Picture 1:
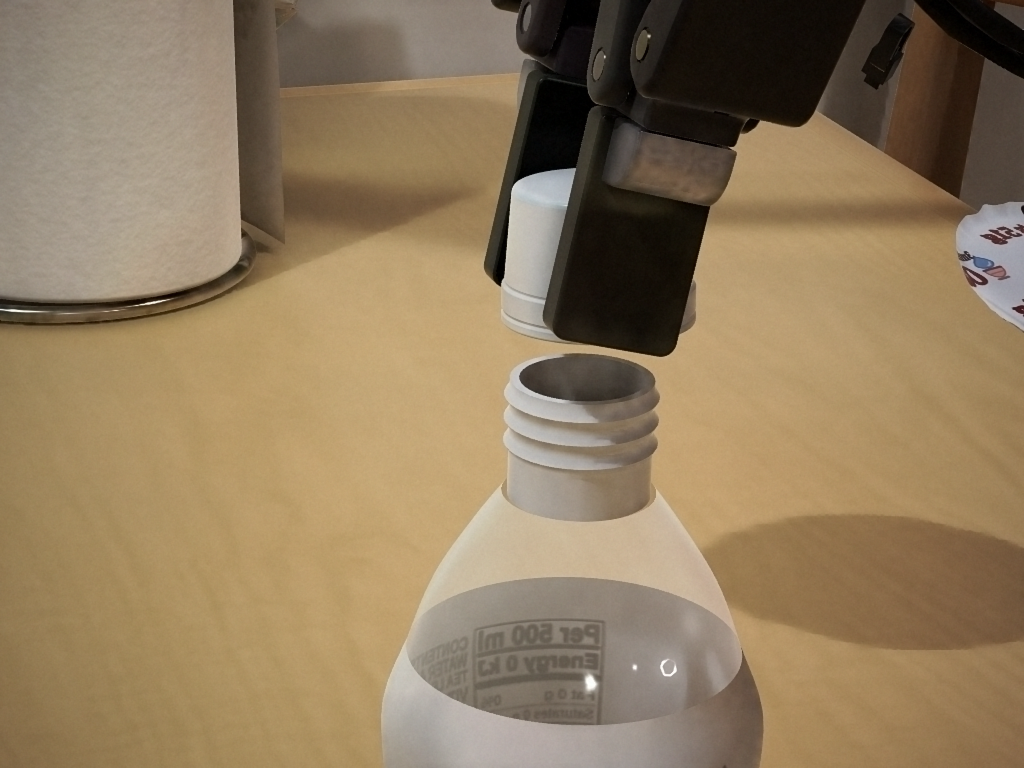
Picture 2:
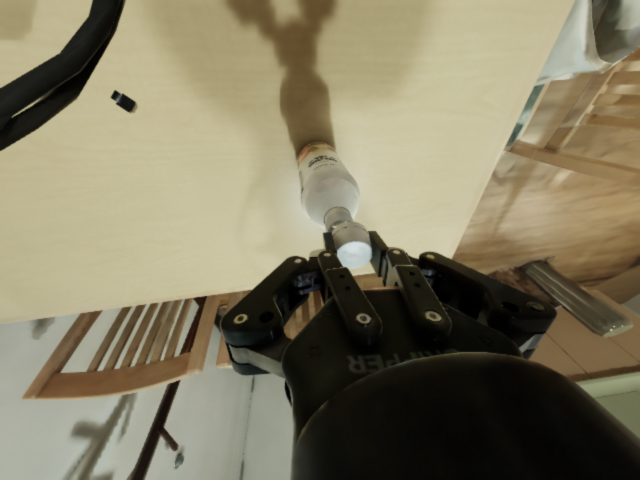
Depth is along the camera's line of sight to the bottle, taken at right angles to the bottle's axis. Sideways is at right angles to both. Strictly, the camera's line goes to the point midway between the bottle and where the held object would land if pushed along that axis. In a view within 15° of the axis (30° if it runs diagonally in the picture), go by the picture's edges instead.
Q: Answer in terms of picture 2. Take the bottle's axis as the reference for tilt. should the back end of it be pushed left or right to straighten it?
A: right
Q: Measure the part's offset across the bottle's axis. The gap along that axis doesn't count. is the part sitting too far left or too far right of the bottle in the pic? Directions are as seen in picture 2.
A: too far right
